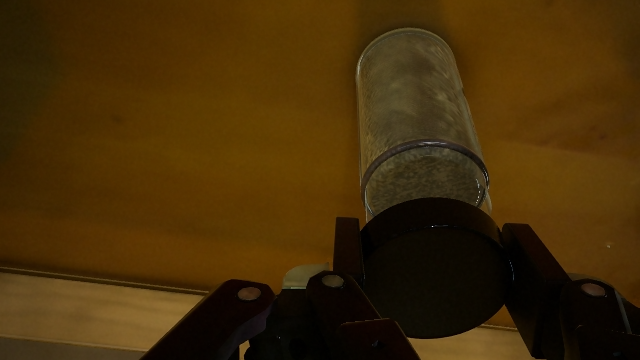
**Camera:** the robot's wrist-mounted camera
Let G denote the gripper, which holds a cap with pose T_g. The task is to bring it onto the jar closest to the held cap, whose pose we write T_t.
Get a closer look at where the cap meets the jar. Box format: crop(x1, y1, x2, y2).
crop(320, 80, 600, 360)
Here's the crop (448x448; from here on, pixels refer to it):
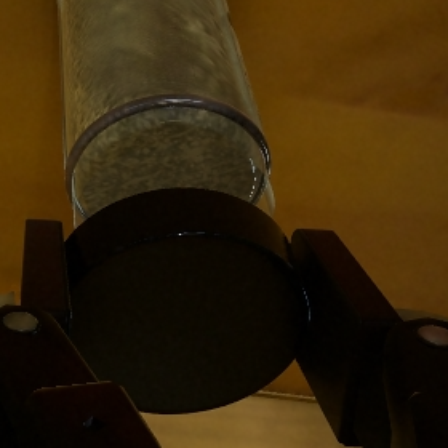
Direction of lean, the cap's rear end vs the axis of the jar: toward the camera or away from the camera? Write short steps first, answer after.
If it were straight, the cap would be seen about 51° from end-on
It's seen about 44° from end-on
Its rear end leans 51 - 44 = 7° toward the camera, so its leading end points away from the camera
=> toward
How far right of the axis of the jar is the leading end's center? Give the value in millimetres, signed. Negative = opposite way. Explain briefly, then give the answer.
Leading end at [170, 283], jar at [173, 217]
Gap along the axis ≈ 19.6 mm
Pushed straight on, it lands at [160, 206]
Its miss has a component of 11.5 px left
Scale that way ≈ 5.05 px/mm
Offset = 11.5 / 5.05 = 2.3 mm
=> -2.3
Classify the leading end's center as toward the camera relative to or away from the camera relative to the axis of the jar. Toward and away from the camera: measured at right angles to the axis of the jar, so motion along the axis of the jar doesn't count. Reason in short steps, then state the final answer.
Leading end at [170, 283], jar at [173, 217]
Gap along the axis ≈ 19.6 mm
Pushed straight on, it lands at [160, 206]
Its miss has a component of 12.2 px toward the camera
Scale that way ≈ 3.43 px/mm
Offset = 12.2 / 3.43 = 3.6 mm
=> toward
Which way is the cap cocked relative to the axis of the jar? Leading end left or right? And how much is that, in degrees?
left, 2°
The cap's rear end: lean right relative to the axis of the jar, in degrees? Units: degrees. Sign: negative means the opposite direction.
+2
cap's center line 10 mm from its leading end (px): [178, 322]
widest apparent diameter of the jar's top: 201 px
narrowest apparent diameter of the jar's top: 135 px
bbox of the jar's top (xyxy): [74, 143, 274, 280]
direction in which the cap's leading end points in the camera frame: [0.02, -0.58, 0.82]
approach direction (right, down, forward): [0.03, -0.68, 0.73]
